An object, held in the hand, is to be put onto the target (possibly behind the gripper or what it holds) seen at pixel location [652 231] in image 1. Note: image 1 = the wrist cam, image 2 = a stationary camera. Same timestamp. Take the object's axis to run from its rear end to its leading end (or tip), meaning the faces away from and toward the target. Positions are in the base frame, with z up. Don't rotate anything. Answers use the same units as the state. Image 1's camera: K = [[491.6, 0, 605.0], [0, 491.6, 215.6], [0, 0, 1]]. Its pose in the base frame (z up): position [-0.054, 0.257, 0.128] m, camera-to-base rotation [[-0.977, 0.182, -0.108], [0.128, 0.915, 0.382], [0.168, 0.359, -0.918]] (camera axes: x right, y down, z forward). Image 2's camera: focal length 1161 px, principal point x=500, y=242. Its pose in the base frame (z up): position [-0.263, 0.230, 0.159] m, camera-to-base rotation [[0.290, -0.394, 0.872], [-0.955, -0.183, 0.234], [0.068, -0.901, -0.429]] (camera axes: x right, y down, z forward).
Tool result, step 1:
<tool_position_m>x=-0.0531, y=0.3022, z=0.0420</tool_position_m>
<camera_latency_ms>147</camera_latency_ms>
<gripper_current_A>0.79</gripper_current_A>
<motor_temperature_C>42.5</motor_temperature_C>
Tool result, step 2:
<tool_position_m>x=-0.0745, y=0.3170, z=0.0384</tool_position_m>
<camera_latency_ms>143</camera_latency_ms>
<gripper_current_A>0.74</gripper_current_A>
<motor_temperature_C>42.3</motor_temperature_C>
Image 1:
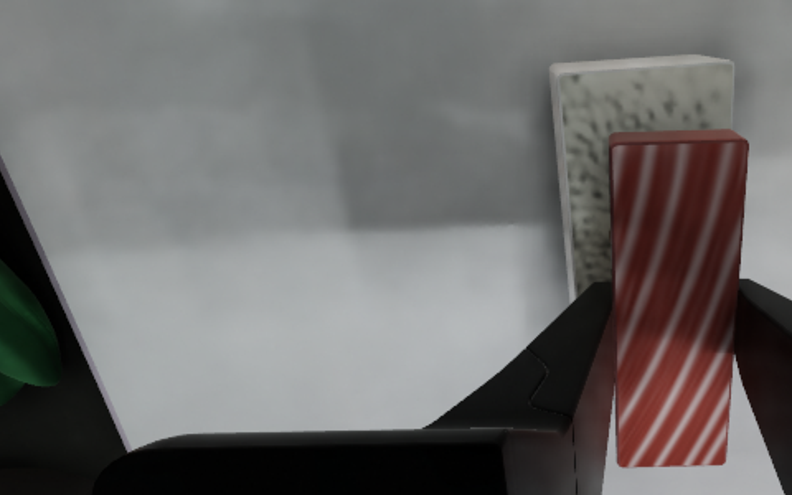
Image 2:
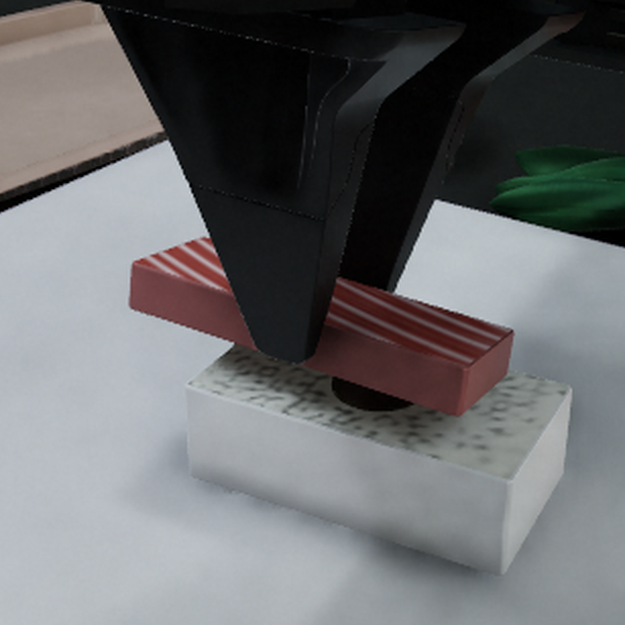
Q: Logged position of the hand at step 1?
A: x=-0.0531, y=0.3022, z=0.0420
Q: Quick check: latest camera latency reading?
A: 143 ms
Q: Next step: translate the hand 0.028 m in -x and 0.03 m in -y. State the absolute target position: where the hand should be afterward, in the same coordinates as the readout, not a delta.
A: x=-0.1025, y=0.2870, z=0.0384
